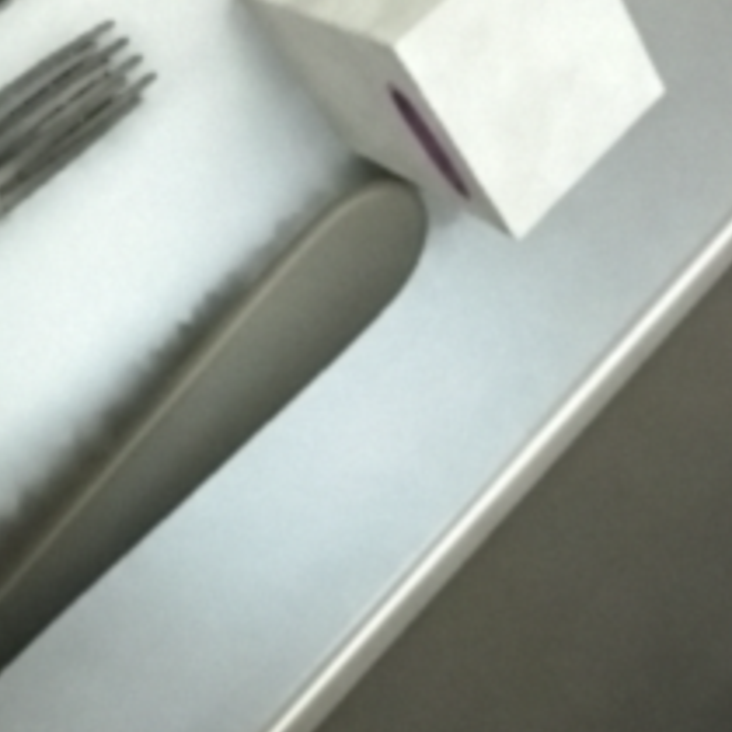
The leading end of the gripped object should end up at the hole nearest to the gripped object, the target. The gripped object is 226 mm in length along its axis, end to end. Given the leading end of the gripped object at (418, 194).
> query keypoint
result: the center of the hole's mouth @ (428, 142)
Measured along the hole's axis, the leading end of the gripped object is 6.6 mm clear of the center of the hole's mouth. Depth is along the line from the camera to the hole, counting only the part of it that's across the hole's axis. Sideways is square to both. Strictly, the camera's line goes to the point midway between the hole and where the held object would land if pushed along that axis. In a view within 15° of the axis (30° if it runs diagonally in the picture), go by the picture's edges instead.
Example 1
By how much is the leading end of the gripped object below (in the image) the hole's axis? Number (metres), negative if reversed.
0.0045
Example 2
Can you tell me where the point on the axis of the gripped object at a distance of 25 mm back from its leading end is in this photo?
(294, 318)
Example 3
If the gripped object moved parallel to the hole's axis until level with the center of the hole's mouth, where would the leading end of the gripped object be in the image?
(449, 164)
